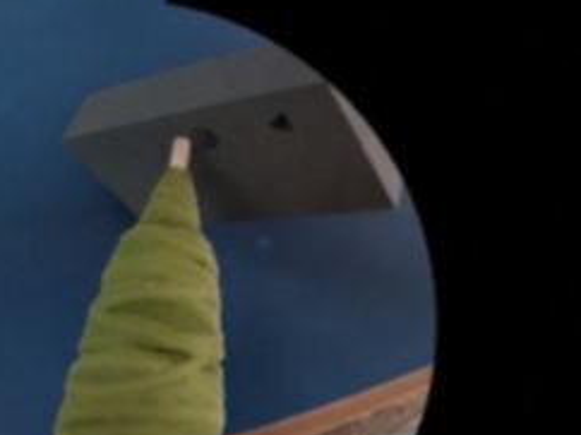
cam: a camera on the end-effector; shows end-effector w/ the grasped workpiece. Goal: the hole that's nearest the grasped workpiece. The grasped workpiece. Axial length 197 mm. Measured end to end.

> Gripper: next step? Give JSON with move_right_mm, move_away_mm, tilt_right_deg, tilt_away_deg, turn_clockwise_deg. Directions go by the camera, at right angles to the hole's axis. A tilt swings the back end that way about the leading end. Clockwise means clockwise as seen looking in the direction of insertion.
{"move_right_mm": 4.6, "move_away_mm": -3.5, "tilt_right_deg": -13, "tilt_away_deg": 2, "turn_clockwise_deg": 0}
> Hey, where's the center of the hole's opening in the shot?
(203, 138)
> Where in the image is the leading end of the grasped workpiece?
(182, 141)
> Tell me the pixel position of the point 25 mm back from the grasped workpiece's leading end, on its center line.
(169, 224)
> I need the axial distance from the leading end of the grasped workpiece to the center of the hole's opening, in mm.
1
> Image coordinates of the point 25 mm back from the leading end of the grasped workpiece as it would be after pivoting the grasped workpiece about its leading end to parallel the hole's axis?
(147, 218)
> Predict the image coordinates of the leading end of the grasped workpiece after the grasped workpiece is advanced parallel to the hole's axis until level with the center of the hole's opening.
(183, 138)
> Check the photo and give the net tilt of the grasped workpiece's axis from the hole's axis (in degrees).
13
